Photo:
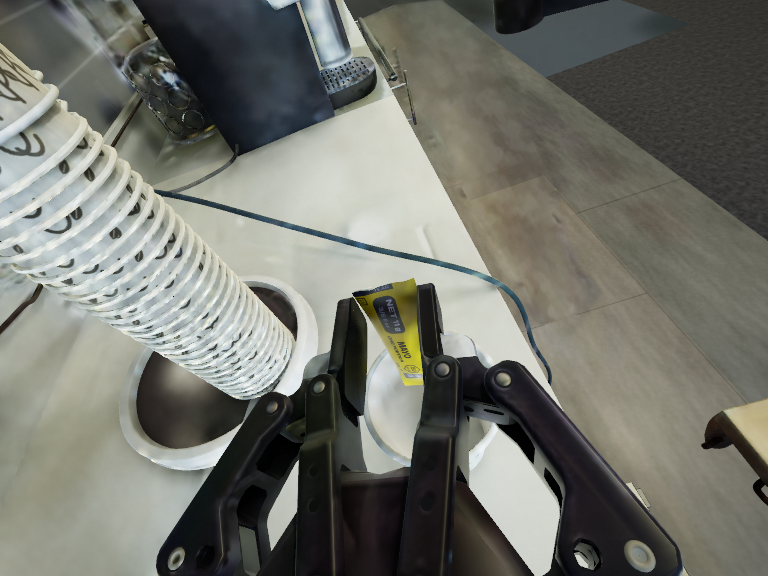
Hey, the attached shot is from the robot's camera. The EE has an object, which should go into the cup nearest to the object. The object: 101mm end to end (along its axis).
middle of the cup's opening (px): (429, 391)
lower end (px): (427, 384)
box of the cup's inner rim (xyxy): [367, 333, 498, 462]
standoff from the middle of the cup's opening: 0.8 mm
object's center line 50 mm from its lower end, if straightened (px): (411, 347)
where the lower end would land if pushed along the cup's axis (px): (427, 384)

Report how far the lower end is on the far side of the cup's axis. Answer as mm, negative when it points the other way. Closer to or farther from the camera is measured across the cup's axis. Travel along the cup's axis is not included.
4.2

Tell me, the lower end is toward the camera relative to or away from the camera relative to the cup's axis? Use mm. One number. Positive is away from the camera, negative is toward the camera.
4.2

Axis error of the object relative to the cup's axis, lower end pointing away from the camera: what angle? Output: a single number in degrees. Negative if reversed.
-3
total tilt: 3°
